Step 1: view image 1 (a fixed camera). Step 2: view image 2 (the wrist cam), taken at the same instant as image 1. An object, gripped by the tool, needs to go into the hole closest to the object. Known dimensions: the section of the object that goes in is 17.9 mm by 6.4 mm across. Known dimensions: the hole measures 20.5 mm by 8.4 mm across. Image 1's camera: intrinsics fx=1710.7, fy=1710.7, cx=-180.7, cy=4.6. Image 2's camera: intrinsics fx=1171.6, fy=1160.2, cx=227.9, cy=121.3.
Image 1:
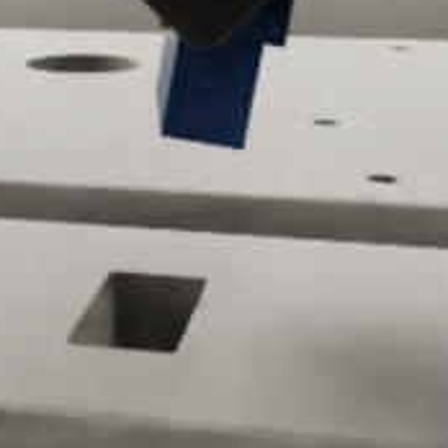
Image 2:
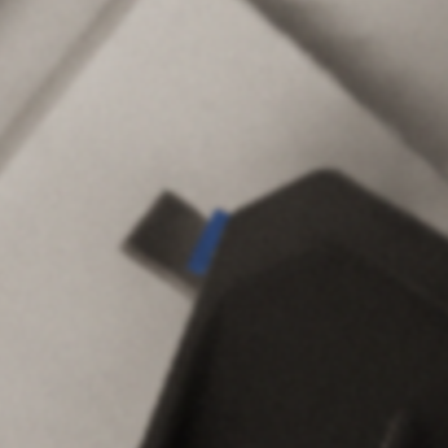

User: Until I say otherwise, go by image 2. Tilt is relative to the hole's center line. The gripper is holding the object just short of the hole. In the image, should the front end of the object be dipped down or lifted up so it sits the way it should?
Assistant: up

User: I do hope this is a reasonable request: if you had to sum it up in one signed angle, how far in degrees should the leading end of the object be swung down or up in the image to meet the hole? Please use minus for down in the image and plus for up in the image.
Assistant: +6.7°

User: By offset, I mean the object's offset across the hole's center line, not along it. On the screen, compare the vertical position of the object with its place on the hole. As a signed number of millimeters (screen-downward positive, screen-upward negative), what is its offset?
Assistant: -5.0 mm

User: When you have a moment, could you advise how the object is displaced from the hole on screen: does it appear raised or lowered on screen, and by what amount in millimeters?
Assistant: Raised, 5.0 mm

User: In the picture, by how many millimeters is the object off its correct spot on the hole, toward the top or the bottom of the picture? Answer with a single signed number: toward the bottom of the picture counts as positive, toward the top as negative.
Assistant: -5.0 mm

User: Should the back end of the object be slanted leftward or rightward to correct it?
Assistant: It should be slanted leftward.

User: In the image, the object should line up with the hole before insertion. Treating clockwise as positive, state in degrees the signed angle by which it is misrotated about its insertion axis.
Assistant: -10.0°

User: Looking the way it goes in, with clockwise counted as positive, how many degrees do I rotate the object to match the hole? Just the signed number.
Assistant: +10.0

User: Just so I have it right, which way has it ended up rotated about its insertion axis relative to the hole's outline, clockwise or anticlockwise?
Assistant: Anticlockwise
